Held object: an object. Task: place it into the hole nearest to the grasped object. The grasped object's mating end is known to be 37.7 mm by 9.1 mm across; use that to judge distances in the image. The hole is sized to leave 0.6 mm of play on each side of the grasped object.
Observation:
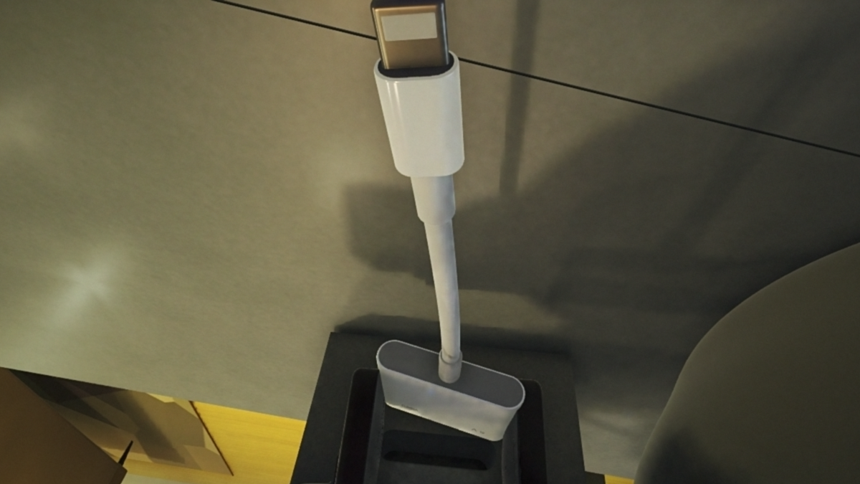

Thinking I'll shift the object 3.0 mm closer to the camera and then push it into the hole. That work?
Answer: Not yet. Swing the object's tail end 3.2° farther from the camera, pivoting on its leading end. Twist it 13.1° counterclockwise, as seen from its tail end. Then make that move, and push it straight in.
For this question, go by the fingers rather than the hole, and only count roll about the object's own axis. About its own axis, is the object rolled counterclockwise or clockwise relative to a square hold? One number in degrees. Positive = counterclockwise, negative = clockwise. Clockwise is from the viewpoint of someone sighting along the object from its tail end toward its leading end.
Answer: -14.4
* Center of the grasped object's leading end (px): (444, 409)
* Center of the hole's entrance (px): (437, 449)
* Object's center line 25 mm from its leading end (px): (449, 373)
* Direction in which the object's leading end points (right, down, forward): [-0.04, 0.61, 0.79]
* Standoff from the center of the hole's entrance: 25.5 mm
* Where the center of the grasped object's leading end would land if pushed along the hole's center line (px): (439, 440)
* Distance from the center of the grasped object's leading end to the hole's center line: 3.0 mm
